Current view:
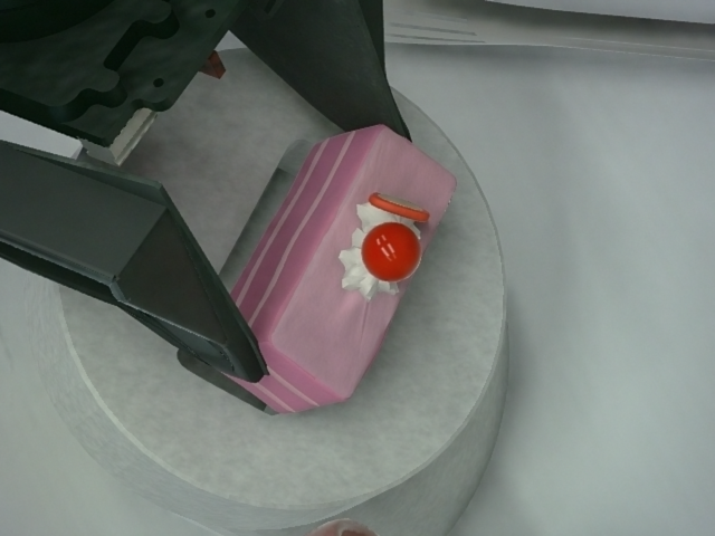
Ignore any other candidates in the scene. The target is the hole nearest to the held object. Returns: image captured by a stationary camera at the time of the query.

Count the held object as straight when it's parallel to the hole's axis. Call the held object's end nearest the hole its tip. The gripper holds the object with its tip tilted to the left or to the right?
The tip is tilted to the left.
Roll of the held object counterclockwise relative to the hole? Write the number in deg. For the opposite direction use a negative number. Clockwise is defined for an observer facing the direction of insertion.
-2
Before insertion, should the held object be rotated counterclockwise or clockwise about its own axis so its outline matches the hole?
counterclockwise
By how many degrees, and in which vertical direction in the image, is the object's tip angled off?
3° up
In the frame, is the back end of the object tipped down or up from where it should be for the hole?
down
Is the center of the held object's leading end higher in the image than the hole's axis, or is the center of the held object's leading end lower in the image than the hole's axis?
lower
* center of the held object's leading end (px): (299, 274)
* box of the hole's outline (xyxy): [172, 127, 393, 422]
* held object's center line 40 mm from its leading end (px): (381, 246)
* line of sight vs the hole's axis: 23°
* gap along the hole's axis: 4 mm
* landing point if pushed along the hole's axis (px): (294, 278)
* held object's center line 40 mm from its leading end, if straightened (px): (352, 233)
